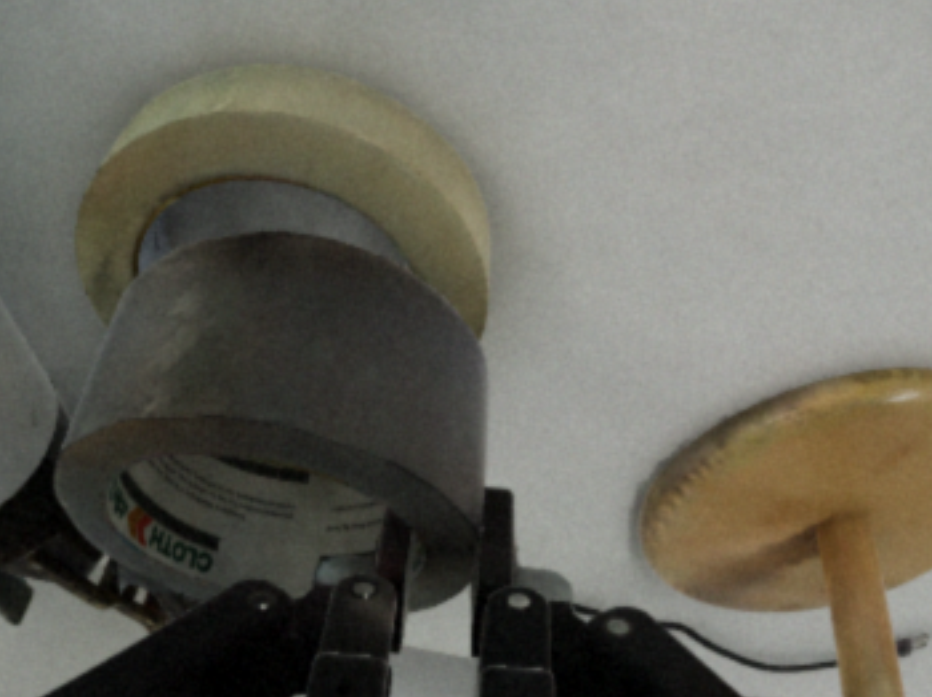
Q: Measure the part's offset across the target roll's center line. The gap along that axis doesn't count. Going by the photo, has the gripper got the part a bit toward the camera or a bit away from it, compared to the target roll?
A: A bit away from the camera, 8.7 mm.
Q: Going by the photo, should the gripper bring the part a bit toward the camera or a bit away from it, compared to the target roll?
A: A bit toward the camera, 8.7 mm.
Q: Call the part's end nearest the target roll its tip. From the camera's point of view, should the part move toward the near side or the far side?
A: Toward the near side.
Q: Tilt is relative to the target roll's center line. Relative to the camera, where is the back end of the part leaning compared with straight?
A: Away from the camera
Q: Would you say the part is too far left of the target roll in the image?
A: No
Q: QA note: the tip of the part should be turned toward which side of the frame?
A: Right
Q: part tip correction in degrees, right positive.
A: 2
